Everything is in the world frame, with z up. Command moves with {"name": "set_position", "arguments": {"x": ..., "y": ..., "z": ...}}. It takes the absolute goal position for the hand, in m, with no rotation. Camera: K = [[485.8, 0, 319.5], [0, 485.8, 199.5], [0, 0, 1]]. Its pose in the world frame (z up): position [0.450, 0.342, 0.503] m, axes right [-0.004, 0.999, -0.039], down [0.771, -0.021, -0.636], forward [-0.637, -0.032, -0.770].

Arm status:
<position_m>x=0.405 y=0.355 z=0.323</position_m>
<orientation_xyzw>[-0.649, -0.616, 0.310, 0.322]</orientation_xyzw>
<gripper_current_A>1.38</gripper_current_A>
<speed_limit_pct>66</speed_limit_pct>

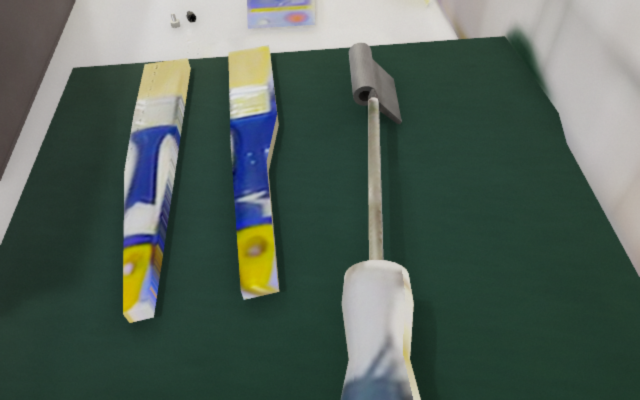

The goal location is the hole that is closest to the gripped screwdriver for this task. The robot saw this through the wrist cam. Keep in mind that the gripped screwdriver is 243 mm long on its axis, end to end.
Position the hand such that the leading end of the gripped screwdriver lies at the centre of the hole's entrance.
{"name": "set_position", "arguments": {"x": 0.402, "y": 0.351, "z": 0.317}}
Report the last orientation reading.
[-0.649, -0.616, 0.310, 0.322]
